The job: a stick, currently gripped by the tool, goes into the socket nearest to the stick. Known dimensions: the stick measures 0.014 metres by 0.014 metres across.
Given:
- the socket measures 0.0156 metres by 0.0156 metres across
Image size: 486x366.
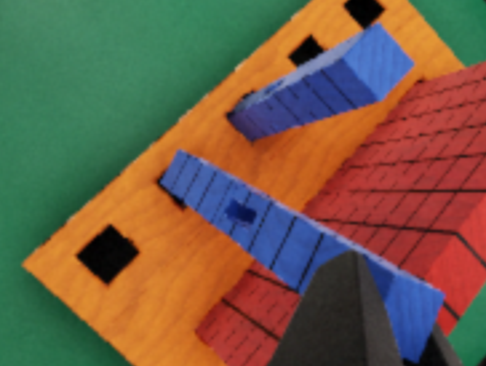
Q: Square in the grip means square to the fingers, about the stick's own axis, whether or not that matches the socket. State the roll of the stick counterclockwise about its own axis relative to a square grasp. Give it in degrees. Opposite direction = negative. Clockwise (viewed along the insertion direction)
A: 9
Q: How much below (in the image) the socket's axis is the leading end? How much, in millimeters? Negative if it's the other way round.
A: -2.9
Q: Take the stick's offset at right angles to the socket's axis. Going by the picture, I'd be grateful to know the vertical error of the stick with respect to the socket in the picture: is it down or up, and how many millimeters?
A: Up, 2.9 mm
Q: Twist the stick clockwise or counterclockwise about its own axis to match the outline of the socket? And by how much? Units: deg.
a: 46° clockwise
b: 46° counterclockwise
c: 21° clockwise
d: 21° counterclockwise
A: c
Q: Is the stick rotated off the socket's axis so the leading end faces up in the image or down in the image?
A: Up
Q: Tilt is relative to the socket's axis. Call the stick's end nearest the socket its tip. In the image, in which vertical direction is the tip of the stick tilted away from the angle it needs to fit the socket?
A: Up
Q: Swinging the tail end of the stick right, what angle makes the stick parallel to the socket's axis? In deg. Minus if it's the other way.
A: -9
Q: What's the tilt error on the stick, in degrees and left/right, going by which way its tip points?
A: 9° left
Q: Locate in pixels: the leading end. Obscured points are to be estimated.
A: (185, 172)
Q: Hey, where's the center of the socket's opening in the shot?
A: (185, 180)
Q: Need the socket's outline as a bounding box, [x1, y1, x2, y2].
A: [153, 150, 216, 212]
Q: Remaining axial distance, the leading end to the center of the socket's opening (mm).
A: Unclear when looking along the axis: roughly 0 to 9 mm. A look from the side would settle it.
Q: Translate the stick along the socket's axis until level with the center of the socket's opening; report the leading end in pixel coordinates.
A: (183, 173)
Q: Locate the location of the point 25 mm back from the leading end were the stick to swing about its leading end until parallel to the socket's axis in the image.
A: (197, 170)
